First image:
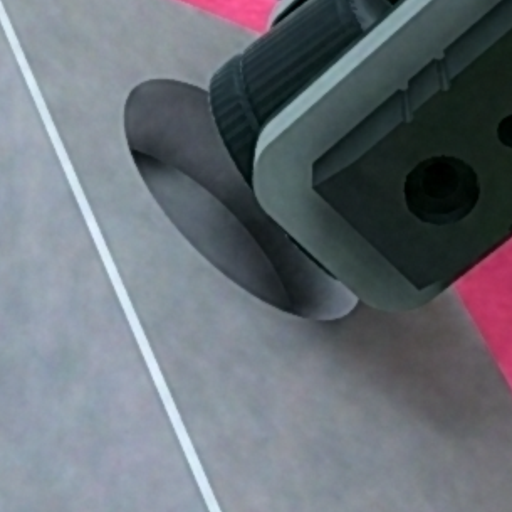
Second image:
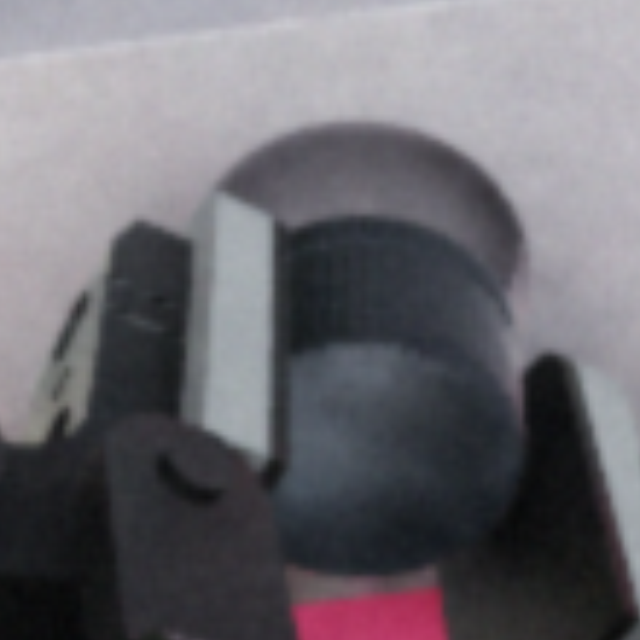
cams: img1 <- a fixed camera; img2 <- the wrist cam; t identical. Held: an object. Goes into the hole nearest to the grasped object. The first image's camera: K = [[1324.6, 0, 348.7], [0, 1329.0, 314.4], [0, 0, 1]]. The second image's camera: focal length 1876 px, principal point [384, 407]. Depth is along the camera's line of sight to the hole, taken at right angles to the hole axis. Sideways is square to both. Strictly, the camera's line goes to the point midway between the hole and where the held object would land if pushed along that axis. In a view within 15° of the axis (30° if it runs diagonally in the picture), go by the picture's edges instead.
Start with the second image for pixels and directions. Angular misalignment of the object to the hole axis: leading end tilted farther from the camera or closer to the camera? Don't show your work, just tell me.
closer
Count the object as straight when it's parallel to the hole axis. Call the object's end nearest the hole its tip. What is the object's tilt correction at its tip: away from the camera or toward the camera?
The tip needs 10° away from the camera.
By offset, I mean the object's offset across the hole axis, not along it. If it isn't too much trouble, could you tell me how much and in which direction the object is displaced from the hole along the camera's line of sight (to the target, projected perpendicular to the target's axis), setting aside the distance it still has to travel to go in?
3.9 mm away from the camera
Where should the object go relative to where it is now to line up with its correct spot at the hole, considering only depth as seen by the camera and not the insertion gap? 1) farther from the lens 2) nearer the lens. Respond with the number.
2
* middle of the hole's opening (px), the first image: [248, 196]
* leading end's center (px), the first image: [293, 182]
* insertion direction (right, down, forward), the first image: [-0.67, 0.59, 0.44]
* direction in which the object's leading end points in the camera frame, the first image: [-0.78, 0.54, 0.31]
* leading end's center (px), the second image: [363, 341]
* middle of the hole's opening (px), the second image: [356, 287]
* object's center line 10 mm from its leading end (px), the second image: [363, 410]
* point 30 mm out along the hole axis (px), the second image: [357, 449]
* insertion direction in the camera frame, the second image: [-0.02, -0.48, 0.88]
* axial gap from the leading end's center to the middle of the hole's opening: 3.3 mm
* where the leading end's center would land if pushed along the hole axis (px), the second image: [362, 325]
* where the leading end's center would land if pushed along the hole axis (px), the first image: [272, 201]
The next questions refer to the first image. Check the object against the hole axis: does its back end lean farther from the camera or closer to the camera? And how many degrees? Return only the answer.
8° farther
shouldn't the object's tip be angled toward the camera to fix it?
no
